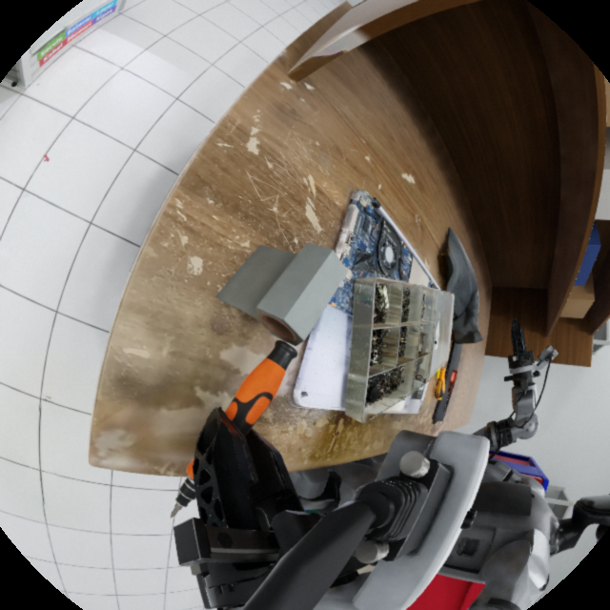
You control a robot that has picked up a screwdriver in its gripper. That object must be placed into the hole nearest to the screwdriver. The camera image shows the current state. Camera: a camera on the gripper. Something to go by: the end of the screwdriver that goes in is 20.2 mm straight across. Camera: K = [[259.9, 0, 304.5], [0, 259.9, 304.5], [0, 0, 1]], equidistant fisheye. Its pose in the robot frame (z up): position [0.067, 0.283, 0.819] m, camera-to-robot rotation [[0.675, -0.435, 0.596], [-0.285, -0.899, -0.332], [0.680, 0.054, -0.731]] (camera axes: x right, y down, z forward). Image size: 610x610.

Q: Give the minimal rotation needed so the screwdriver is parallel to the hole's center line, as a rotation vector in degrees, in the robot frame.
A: [0, 1, 0]
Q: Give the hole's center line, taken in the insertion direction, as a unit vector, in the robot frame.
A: [0.92, 0.39, 0.00]
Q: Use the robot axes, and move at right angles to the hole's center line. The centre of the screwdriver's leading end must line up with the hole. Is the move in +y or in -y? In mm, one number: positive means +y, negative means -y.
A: 14
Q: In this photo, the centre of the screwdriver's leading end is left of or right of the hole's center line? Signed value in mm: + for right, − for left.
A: 11
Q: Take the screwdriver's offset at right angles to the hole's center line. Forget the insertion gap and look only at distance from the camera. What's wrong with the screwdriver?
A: Too far from the camera.
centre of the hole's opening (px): [277, 328]
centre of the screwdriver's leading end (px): [288, 346]
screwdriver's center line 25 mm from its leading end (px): [265, 379]
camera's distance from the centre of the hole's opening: 15.0 cm
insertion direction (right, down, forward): [0.51, -0.75, 0.42]
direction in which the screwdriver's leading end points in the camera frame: [0.52, -0.75, 0.40]
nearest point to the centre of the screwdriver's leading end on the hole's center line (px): [275, 331]
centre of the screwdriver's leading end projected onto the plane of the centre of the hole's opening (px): [290, 342]
